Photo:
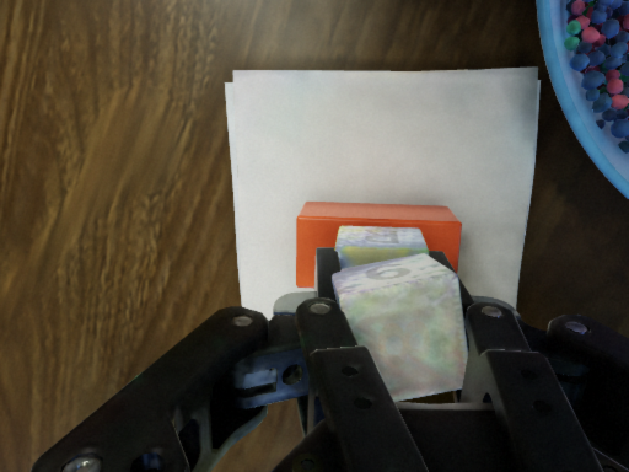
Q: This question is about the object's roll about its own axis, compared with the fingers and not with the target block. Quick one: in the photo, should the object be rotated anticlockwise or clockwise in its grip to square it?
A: It should be rotated clockwise in its grip.

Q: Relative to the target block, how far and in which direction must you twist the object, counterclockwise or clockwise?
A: Twist it 10° clockwise.

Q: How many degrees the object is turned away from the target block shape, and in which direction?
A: 10° counterclockwise

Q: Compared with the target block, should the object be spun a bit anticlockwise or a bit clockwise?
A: clockwise

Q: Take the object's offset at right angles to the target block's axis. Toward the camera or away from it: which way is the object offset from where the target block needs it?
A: Away

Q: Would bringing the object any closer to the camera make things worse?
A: No

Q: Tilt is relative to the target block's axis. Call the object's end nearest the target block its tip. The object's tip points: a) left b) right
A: a

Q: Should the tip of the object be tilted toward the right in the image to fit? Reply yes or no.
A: yes

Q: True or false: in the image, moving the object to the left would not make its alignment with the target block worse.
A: True

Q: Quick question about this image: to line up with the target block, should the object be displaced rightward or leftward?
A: It should be displaced leftward.

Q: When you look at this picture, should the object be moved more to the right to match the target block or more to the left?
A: left

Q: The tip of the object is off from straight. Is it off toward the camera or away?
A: away

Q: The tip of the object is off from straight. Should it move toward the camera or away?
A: toward
